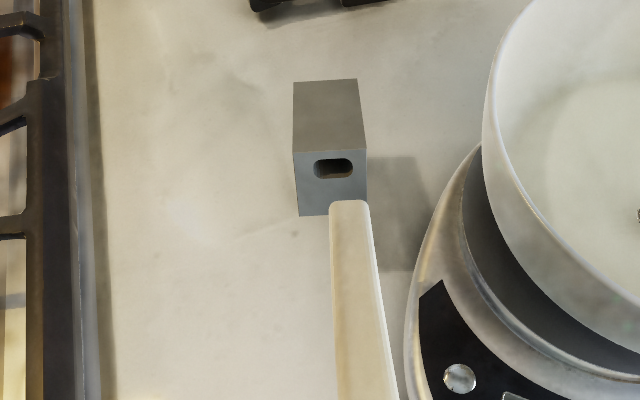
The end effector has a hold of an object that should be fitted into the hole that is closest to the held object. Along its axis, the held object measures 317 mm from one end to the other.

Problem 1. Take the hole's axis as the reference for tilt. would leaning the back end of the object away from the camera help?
yes

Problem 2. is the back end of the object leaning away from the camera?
no

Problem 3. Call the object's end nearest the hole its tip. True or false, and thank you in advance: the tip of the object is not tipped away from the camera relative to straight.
False

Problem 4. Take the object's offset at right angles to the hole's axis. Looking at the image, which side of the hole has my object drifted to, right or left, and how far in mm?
Right, 4.9 mm

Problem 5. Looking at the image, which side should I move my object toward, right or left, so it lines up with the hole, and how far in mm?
Left, 4.9 mm

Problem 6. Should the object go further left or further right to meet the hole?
left
